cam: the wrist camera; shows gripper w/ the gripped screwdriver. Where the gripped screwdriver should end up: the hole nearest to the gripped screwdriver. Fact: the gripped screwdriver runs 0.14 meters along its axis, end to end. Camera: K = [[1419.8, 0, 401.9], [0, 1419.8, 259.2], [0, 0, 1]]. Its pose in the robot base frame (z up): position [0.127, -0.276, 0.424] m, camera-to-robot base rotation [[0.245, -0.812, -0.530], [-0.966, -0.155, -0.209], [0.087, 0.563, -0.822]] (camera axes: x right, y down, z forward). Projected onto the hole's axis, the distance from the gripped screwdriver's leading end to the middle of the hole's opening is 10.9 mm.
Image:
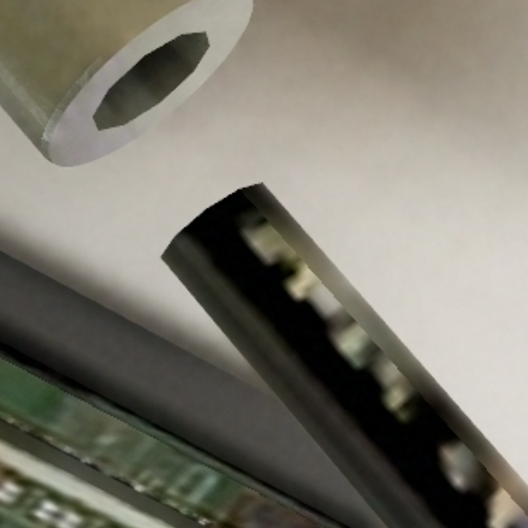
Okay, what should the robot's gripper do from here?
Move the gripped screwdriver 3.7 mm right and 2.5 mm toward the camera. Then guide it straight in.
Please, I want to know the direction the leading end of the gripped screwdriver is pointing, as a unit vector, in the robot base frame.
[0.40, 0.73, -0.55]
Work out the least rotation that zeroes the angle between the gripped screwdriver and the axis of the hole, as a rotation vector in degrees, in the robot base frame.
[0, 0, 0]
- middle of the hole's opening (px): (153, 79)
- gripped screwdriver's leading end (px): (212, 220)
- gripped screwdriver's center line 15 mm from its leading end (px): (337, 365)
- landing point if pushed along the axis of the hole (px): (123, 117)
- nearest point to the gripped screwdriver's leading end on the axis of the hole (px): (244, 183)
